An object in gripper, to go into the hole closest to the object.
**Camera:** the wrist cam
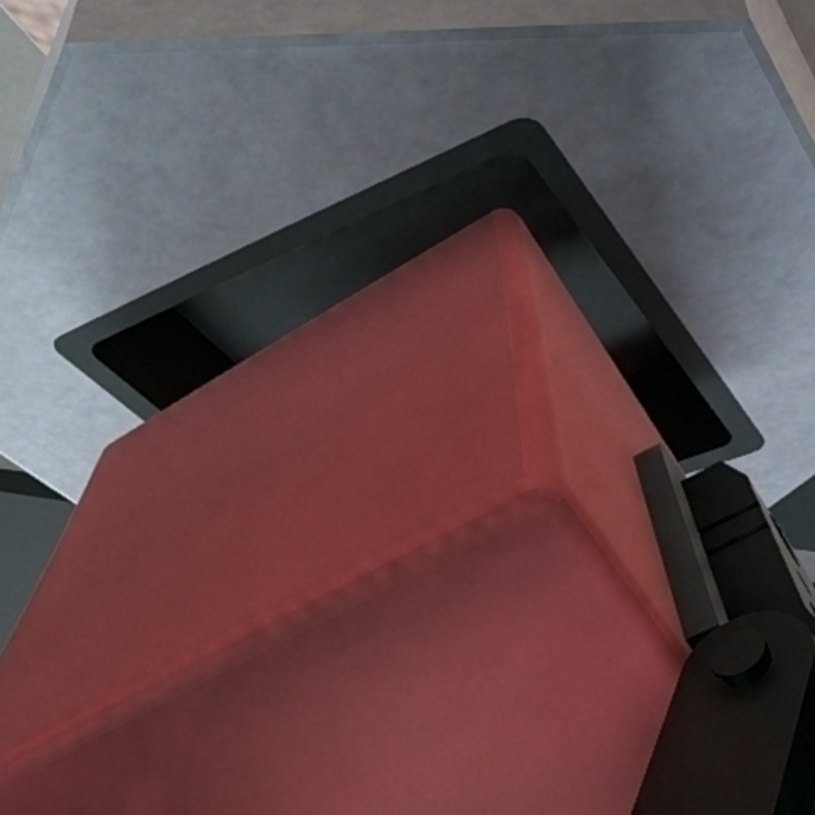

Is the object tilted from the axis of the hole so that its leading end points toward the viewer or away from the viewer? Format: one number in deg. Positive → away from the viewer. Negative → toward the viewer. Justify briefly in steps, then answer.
If it were straight, the object would be seen about 58° from end-on
It's seen about 32° from end-on
Its back end leans 58 - 32 = 26° toward the viewer, so its leading end points away from the viewer
Answer: +26

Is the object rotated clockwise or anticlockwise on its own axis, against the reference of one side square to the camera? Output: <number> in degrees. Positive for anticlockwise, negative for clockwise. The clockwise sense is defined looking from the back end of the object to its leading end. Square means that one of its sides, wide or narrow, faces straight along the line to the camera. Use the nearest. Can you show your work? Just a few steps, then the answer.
Across its leading end, its midline runs from (235, 616) to (638, 399)
Square to the camera, that would run from (190, 508) to (668, 517)
So it's rolled about 33° anticlockwise
Answer: +33

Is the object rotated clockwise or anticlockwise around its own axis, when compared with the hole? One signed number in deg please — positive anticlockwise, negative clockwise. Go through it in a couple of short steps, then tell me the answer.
Across its leading end, its midline runs from (235, 616) to (638, 399)
Matched to the hole, that would run from (233, 613) to (640, 402)
So it's rolled about 1° anticlockwise
Answer: +1
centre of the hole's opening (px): (421, 397)
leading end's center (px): (427, 513)
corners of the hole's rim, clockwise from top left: (78, 349), (517, 145), (739, 443), (358, 565)
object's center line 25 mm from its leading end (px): (426, 616)
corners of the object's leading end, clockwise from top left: (93, 448), (508, 197), (753, 576), (361, 766)
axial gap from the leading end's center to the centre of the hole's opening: 21.1 mm
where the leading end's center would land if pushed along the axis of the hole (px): (426, 400)
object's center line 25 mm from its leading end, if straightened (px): (428, 670)
